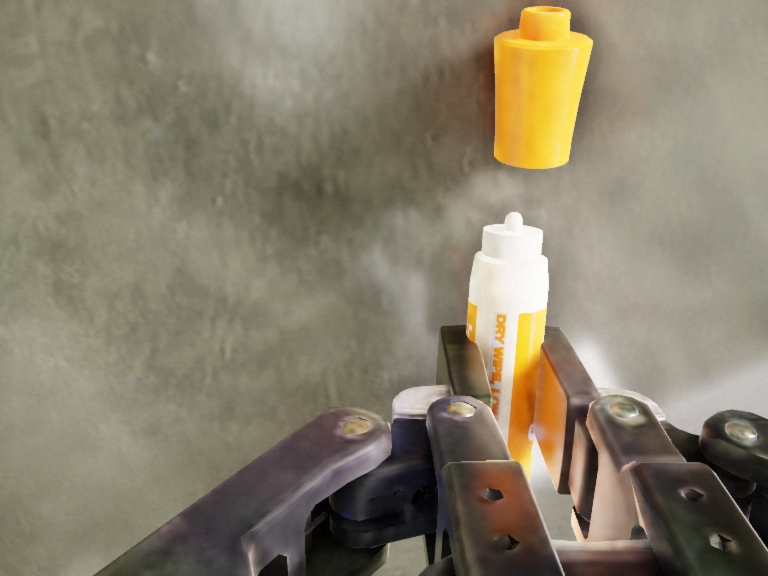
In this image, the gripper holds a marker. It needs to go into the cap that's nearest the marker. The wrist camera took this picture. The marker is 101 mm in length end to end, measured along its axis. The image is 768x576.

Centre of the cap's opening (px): (531, 156)
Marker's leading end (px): (514, 211)
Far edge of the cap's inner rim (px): (531, 145)
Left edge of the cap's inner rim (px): (497, 153)
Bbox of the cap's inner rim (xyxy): [497, 145, 564, 167]
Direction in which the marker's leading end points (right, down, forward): [0.03, -0.96, -0.29]
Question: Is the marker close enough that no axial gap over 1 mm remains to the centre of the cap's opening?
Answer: No
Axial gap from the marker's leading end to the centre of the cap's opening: 11.5 mm
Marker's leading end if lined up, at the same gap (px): (525, 206)
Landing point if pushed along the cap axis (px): (519, 160)
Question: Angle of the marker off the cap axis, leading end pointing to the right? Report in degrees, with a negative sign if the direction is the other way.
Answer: -1
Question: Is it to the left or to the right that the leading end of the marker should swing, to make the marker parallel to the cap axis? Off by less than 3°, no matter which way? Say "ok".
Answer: ok
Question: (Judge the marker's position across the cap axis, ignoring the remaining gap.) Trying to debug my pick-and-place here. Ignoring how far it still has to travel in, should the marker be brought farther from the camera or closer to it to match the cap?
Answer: Farther
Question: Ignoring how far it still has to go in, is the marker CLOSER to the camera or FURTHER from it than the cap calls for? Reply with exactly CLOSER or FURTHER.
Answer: CLOSER
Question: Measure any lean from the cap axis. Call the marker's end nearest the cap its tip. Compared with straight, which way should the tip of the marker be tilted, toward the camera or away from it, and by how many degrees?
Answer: Toward the camera, 13°
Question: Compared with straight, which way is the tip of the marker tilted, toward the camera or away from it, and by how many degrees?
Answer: Away from the camera, 13°
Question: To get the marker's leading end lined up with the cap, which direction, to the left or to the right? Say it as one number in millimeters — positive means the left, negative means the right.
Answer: -2.3
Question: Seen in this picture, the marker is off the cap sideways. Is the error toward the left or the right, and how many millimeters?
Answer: Toward the left, 2.3 mm
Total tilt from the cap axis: 13°
